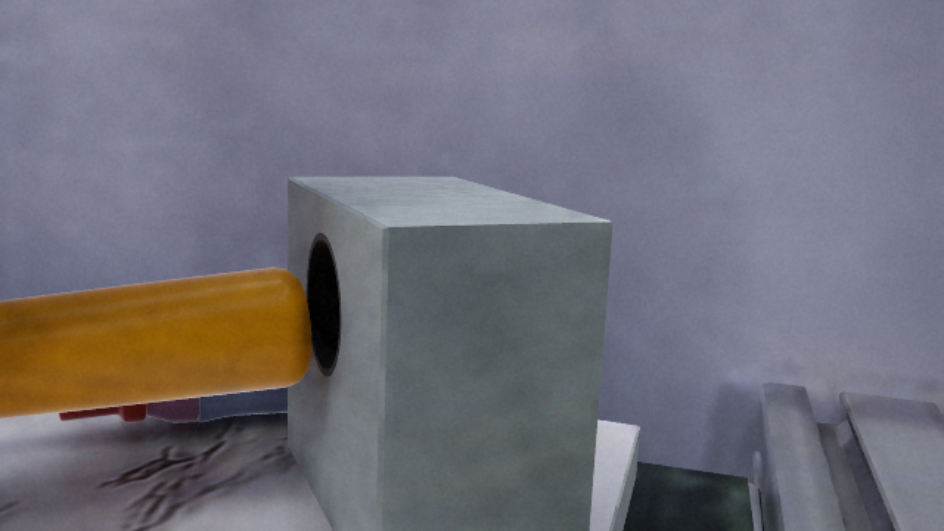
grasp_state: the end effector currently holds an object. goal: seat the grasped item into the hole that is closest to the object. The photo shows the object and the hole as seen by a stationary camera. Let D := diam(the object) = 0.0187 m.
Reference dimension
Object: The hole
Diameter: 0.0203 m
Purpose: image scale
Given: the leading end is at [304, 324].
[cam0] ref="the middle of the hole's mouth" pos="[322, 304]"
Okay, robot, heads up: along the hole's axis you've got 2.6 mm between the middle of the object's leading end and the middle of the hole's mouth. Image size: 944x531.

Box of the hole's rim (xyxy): [308, 239, 339, 369]
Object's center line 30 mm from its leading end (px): [96, 348]
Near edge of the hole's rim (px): [339, 302]
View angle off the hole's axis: 77°
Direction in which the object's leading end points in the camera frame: [0.93, -0.09, 0.36]
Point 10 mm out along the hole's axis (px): [257, 308]
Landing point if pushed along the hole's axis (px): [320, 323]
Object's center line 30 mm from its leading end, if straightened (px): [95, 338]

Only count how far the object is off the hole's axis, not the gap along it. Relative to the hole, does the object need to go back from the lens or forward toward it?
Forward toward the lens, 2 mm.

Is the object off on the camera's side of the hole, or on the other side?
the other side

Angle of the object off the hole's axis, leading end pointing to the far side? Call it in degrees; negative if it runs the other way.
-2
